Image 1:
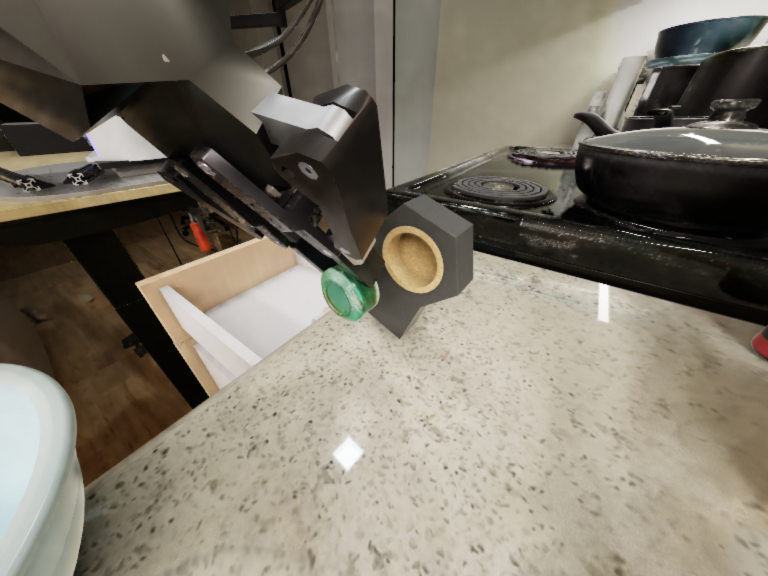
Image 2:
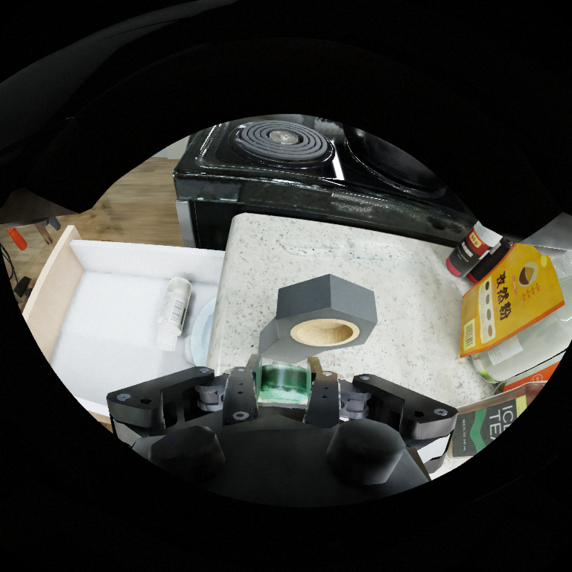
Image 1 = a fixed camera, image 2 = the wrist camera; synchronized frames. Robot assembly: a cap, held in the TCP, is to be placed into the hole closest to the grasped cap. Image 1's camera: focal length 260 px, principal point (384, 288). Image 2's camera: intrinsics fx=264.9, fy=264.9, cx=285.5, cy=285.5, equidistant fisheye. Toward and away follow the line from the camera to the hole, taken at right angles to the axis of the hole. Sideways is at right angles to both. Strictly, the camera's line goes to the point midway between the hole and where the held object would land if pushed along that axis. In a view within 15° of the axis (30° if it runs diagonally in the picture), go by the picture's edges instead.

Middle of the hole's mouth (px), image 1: (410, 261)
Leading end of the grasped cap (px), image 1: (359, 284)
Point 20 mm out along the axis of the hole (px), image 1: (393, 273)
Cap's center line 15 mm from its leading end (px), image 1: (344, 293)
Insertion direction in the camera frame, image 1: [0.61, -0.46, 0.64]
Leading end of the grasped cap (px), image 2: (284, 371)
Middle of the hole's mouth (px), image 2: (324, 334)
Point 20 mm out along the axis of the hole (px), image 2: (325, 360)
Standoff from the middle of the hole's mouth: 0.027 m
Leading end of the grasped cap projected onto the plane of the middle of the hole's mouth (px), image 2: (286, 338)
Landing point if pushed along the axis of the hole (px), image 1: (382, 269)
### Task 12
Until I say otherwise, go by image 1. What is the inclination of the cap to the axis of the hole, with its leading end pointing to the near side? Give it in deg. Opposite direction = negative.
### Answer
1
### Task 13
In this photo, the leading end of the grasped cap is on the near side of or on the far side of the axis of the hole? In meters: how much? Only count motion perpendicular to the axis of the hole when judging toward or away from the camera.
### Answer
Far side, 0.029 m
